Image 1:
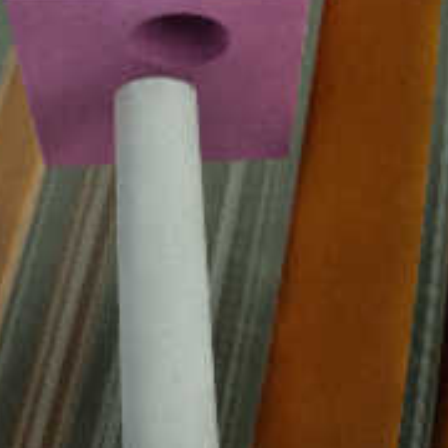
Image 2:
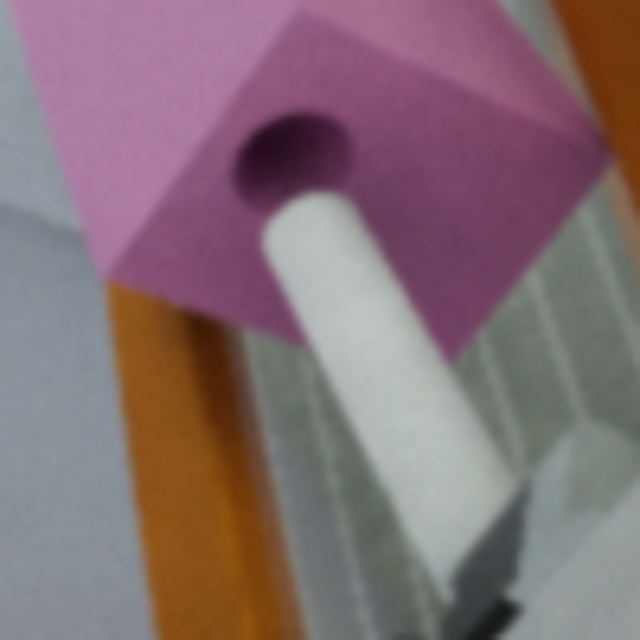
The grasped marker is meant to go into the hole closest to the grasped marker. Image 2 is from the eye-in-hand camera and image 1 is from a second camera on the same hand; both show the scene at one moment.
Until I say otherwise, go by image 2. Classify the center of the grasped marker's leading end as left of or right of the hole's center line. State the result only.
left
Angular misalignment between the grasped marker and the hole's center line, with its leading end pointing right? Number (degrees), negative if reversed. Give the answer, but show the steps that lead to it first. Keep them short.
Leading end at (311, 233)
30 mm back along its center line: (428, 447)
If it were straight, that would be at (425, 448)
The difference has a component of 3.2 px right
At about 12.02 px/mm, that's 3.2 / 12.02 = 0.3 mm
Its rear end leans asin(0.3 / 30) = 1° that way, so its leading end points left
So: -1
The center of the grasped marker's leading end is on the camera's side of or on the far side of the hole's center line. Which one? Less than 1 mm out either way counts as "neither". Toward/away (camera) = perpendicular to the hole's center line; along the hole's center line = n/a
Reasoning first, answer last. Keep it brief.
Image 2: leading end at (311, 233), hole at (293, 165)
Image 1: leading end at (155, 97), hole at (178, 41)
Let g be the gap along the axis, d the offset away from image 2's camera, and s the offset to the right in image 2
s ≈ -1.6 mm
In image 2 it looks 6.6 mm out along the axis: 0.65 g + 0.76 d + 0.01 s = 6.6
In image 1 it looks 6.6 mm out along the axis: 0.85 g + 0.44 d + 0.29 s = 6.6
Solving: g = 6.8 mm, d = 2.9 mm
So: far side
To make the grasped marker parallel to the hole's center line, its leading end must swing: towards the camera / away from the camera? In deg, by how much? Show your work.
Leading end at (311, 233)
30 mm back along its center line: (428, 447)
If it were straight, that would be at (425, 448)
The difference has a component of 0.0 px away from the camera
At about 7.54 px/mm, that's 0.0 / 7.54 = 0.0 mm
Its rear end leans asin(0.0 / 30) = 0° that way
So: 0°
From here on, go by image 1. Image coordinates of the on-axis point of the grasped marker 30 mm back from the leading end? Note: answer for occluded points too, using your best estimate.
(165, 339)
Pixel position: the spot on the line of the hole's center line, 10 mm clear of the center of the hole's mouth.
(181, 114)
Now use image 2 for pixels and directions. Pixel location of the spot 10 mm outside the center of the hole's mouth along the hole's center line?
(326, 226)
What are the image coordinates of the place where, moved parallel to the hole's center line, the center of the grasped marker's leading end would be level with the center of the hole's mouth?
(289, 191)
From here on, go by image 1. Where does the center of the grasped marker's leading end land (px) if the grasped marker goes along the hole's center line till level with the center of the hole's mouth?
(154, 48)
